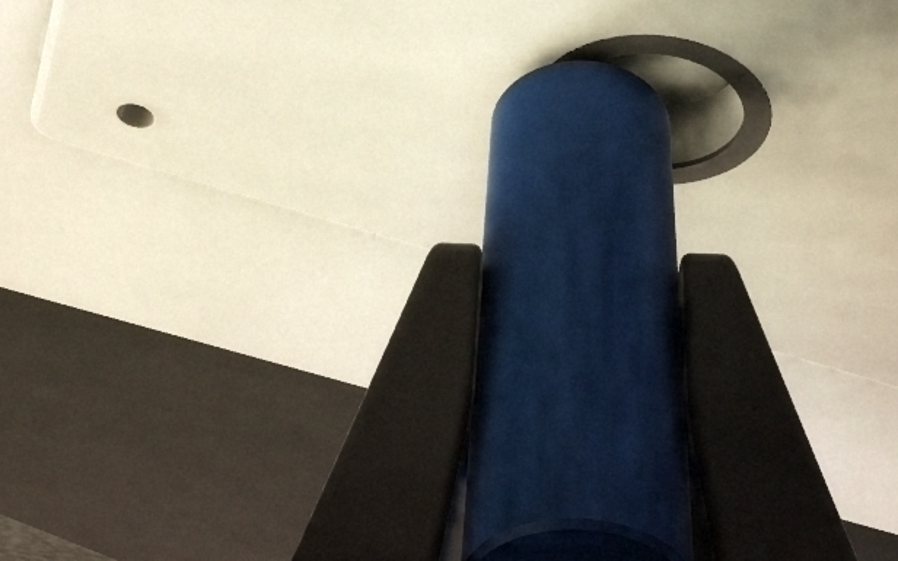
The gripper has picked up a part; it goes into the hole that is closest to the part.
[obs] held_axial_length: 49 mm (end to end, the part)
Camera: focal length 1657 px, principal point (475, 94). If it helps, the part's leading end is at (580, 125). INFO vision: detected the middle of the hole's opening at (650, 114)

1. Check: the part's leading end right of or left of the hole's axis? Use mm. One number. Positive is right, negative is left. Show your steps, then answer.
Leading end at (580, 125), hole at (650, 114)
Gap along the axis ≈ 2.6 mm
Pushed straight in, it lands at (582, 103)
Its miss has a component of 68.9 px left
Scale that way ≈ 10.78 px/mm
Offset = 68.9 / 10.78 = 6.4 mm
Answer: -6.4

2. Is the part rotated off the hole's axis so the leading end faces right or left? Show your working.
Leading end at (580, 125)
30 mm back along its center line: (578, 380)
If it were straight, that would be at (549, 415)
The difference has a component of 26.3 px right
At about 12.59 px/mm, that's 26.3 / 12.59 = 2.1 mm
Its back end leans asin(2.1 / 30) = 4° that way, so its leading end points left
Answer: left

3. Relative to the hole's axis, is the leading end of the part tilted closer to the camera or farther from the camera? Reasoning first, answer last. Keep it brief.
If it were straight, the part would be seen about 52° from end-on
It's seen about 42° from end-on
Its back end leans 52 - 42 = 10° closer to the camera, so its leading end points farther from the camera
Answer: farther

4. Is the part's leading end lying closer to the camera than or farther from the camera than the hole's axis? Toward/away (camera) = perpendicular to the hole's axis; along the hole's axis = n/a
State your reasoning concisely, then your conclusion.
Leading end at (580, 125), hole at (650, 114)
Gap along the axis ≈ 2.6 mm
Pushed straight in, it lands at (582, 103)
Its miss has a component of 4.3 px closer to the camera
Scale that way ≈ 6.75 px/mm
Offset = 4.3 / 6.75 = 0.6 mm
Answer: closer
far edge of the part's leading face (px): (576, 189)
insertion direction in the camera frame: [0.12, -0.77, 0.63]
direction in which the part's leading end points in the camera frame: [0.05, -0.65, 0.76]
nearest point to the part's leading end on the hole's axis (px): (649, 136)
